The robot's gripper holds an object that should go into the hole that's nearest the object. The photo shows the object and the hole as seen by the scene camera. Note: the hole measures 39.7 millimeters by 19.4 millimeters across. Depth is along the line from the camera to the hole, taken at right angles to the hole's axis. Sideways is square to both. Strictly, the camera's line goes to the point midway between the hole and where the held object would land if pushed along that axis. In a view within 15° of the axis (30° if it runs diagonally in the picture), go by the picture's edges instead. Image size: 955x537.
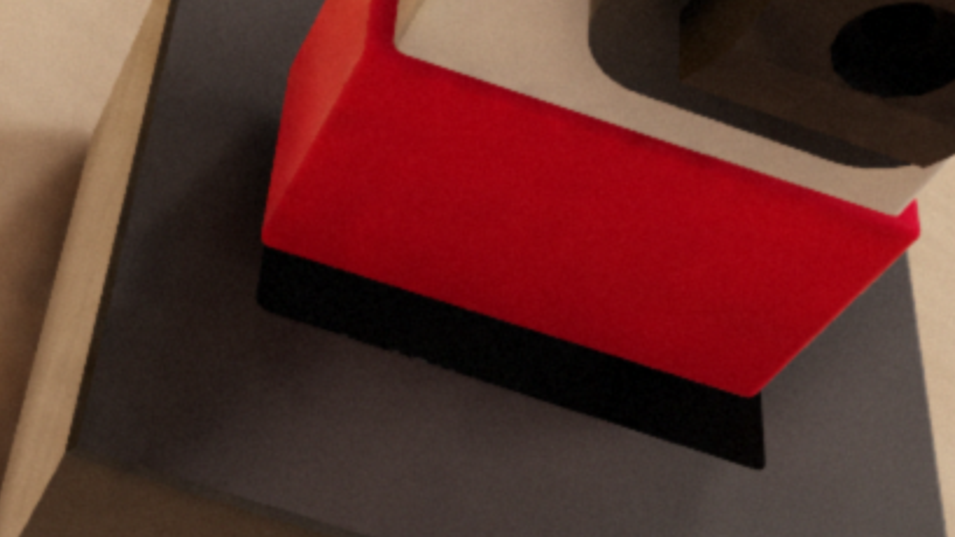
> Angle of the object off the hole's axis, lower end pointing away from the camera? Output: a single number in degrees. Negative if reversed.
+1
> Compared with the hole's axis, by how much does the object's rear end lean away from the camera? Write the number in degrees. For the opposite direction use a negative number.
-1
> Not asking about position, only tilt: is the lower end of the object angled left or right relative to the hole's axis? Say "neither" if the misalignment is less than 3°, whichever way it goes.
neither
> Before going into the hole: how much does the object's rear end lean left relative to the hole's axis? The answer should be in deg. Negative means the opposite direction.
+1
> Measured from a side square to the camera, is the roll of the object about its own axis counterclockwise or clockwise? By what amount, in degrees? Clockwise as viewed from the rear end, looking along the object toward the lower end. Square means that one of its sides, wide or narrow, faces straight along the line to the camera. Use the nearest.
counterclockwise, 25°
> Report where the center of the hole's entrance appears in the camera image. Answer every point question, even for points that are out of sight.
(519, 284)
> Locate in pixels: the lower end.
(514, 231)
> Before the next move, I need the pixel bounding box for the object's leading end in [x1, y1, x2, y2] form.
[257, 68, 752, 403]
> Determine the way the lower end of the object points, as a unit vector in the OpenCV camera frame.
[-0.28, 0.60, 0.75]
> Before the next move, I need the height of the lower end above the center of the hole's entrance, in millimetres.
3.7 mm
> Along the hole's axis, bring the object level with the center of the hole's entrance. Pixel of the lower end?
(492, 259)
